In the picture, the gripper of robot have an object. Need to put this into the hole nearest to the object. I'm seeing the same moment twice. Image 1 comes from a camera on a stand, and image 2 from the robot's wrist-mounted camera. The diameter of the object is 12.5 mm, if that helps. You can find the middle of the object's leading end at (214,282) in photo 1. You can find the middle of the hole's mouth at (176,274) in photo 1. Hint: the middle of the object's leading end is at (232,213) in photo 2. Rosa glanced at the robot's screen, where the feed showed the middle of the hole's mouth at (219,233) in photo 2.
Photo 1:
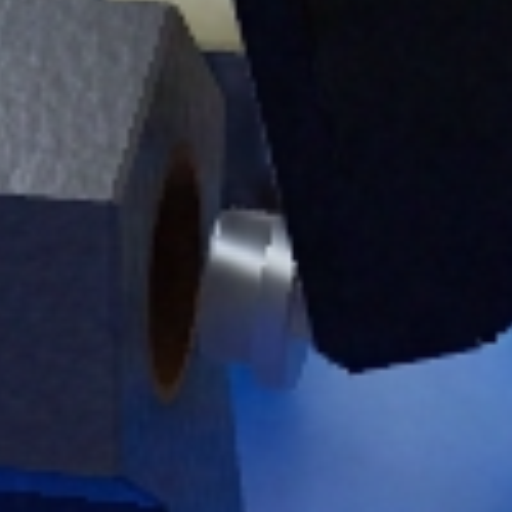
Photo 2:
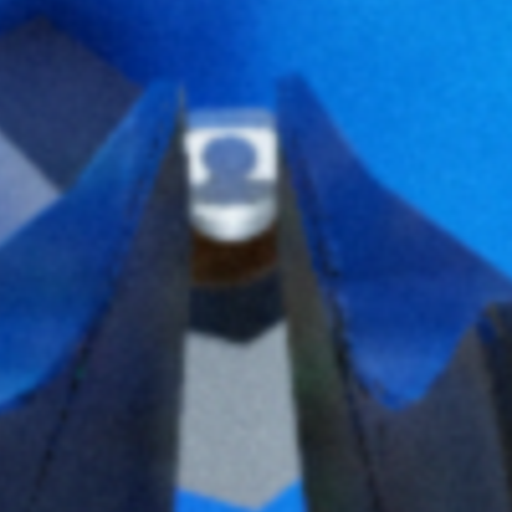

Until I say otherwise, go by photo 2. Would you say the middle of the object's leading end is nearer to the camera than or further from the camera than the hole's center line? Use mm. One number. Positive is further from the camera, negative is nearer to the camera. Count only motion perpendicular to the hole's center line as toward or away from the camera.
0
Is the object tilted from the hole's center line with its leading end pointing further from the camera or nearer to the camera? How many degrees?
Nearer, 5°
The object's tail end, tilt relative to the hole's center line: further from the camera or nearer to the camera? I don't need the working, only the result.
Further
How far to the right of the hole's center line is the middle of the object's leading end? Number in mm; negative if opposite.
2
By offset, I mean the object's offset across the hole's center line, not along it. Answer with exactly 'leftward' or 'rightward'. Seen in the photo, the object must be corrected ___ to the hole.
leftward
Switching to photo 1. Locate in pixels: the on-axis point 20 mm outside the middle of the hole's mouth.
(472,299)
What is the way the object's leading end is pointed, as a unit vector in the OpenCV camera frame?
[-0.97, -0.20, 0.14]
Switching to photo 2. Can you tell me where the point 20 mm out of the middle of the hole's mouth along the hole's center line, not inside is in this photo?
(210,102)
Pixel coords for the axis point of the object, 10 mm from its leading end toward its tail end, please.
(229,144)
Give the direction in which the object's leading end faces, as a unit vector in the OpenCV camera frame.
[0.05, 0.83, 0.55]
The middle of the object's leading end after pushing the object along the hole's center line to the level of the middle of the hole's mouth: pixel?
(233,231)
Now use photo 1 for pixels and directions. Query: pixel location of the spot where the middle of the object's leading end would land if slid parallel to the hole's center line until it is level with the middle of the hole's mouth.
(170,278)
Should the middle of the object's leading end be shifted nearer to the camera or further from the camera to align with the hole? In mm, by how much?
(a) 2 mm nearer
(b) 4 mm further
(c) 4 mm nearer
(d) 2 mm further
d
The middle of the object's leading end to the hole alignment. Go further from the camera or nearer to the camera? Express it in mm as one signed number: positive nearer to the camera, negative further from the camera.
-2
